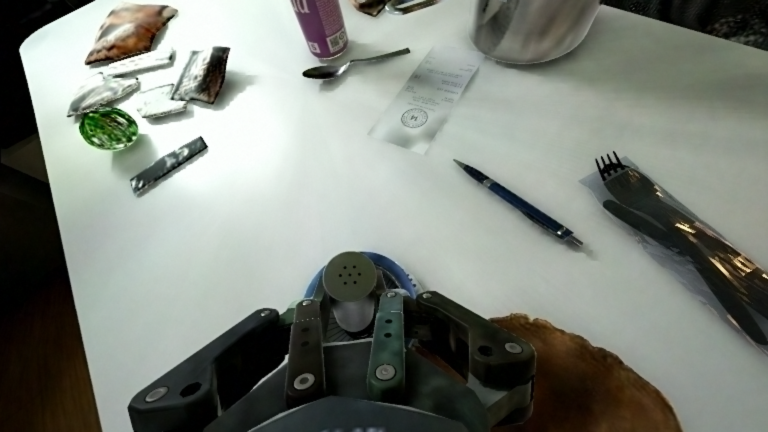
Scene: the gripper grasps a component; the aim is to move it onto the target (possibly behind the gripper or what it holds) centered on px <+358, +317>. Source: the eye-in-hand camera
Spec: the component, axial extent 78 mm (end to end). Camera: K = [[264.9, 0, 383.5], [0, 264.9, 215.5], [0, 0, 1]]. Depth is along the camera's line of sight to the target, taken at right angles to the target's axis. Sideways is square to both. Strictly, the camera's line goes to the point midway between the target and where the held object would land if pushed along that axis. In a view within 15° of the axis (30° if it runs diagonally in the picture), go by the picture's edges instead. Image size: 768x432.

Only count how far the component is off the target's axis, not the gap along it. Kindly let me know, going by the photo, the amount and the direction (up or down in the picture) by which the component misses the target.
Up, 2.6 mm
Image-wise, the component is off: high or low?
High
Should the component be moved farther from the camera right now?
No
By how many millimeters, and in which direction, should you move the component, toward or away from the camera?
4.1 mm toward the camera
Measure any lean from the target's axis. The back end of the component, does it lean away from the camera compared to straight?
No
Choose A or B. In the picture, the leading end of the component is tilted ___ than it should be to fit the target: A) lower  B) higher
A
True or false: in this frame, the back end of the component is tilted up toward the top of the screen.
True
